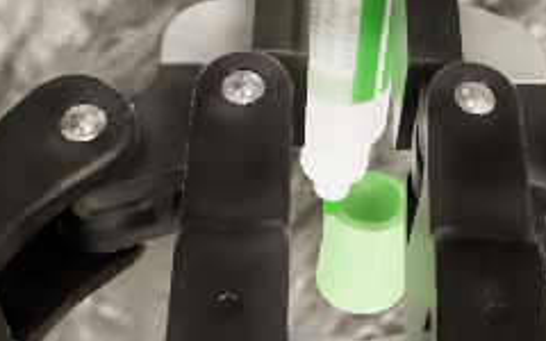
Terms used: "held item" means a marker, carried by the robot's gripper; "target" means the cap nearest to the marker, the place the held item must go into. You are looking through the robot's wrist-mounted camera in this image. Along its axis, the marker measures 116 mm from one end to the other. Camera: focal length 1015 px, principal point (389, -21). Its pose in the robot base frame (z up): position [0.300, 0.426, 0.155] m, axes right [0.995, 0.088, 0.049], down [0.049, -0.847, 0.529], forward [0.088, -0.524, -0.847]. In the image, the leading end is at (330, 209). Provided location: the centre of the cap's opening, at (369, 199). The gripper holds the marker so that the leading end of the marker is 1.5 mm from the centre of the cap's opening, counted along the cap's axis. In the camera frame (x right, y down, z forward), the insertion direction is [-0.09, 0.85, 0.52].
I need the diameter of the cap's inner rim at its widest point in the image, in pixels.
65 px
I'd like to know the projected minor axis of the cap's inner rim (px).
46 px
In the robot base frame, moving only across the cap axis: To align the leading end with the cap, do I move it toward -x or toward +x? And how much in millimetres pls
+x, 7.8 mm
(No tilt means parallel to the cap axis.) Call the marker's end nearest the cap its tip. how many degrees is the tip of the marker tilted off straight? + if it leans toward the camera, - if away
-5°
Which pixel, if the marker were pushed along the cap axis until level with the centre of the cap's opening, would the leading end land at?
(329, 215)
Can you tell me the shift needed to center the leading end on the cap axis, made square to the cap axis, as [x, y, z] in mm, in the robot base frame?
[7.8, 0.0, -4.6]
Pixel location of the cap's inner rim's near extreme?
(368, 223)
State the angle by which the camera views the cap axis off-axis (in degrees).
47 deg
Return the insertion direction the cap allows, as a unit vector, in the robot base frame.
[0.00, -1.00, 0.01]
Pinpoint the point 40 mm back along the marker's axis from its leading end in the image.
(345, 49)
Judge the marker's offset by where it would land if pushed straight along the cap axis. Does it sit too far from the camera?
No.
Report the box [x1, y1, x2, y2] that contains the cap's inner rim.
[337, 177, 402, 223]
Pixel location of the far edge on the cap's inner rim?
(371, 177)
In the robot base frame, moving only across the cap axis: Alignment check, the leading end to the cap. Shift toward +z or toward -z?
-z
